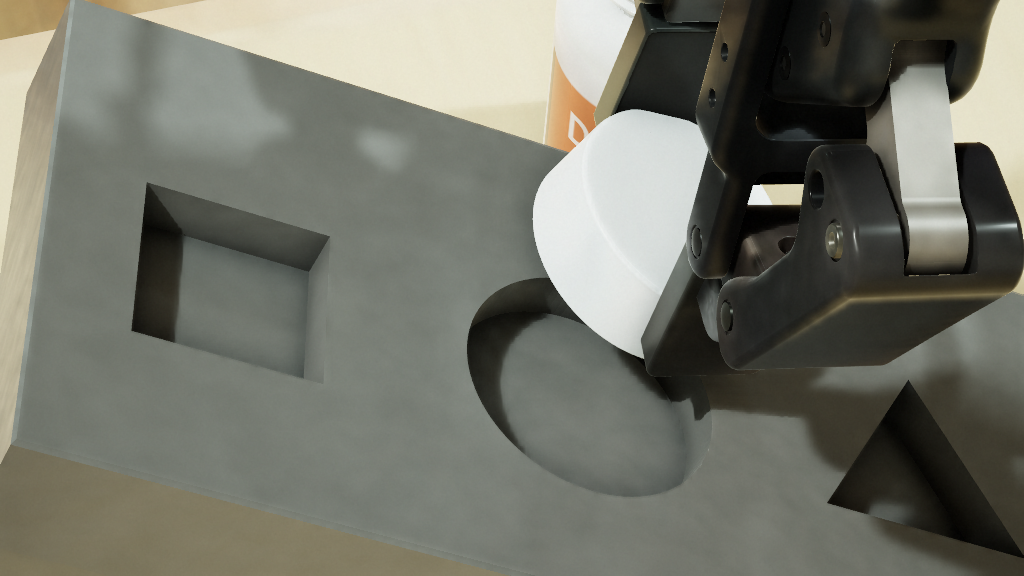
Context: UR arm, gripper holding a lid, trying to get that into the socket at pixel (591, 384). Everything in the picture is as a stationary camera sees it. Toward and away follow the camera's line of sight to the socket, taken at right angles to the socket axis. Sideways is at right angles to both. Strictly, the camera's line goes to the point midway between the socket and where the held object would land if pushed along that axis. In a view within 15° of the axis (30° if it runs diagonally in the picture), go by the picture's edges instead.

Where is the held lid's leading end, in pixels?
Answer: (634, 259)
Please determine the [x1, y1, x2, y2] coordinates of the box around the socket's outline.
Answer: [466, 277, 711, 496]
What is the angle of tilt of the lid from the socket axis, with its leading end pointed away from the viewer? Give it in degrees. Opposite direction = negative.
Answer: 0
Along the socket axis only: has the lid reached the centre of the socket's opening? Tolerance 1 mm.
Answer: No
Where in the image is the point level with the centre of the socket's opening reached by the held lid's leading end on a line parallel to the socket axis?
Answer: (616, 284)
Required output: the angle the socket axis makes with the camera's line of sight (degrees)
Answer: 47
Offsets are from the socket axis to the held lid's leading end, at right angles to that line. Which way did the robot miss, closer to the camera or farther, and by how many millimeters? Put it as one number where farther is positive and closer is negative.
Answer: +26 mm
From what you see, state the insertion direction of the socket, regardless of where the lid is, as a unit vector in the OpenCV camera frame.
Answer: [-0.41, 0.61, 0.68]
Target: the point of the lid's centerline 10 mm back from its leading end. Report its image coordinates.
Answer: (665, 230)
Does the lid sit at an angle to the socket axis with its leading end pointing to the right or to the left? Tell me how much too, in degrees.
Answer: 9 deg left
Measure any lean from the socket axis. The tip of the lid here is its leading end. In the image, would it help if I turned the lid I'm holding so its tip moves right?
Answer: Yes
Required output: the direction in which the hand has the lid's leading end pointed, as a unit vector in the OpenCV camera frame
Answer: [-0.53, 0.51, 0.68]
